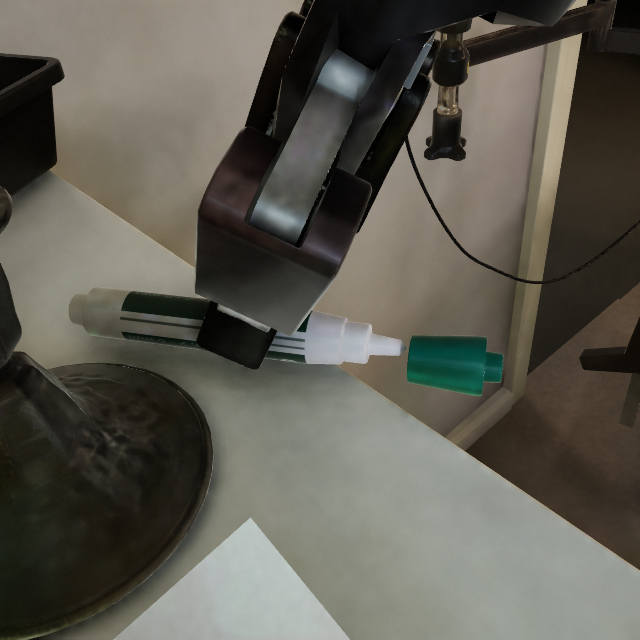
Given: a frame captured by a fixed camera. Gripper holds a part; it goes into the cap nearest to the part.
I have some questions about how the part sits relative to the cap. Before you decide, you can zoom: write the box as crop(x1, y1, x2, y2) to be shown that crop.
crop(320, 300, 430, 410)
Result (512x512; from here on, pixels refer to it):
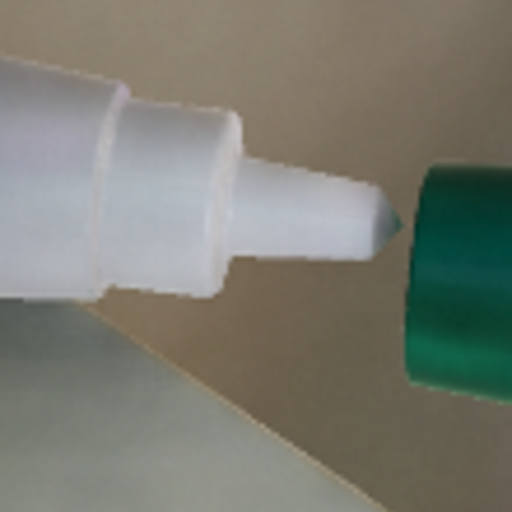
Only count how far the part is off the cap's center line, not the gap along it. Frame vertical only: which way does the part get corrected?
Toward the bottom
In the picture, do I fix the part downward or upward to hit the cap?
Fix it downward in the picture.
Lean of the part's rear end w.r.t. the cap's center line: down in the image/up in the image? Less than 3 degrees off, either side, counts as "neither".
neither
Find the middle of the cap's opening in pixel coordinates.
[417, 272]
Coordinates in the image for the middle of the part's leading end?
[404, 226]
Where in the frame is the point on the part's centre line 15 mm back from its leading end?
[185, 199]
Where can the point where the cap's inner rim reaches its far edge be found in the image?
[425, 272]
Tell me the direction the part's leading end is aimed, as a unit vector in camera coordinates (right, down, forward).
[0.97, 0.11, -0.20]
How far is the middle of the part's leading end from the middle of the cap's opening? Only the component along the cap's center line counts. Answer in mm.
1.2 mm
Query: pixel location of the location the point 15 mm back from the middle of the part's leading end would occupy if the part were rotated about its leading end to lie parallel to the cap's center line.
[186, 203]
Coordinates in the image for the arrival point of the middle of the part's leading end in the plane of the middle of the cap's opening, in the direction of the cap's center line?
[422, 228]
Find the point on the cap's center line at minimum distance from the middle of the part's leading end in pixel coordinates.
[399, 270]
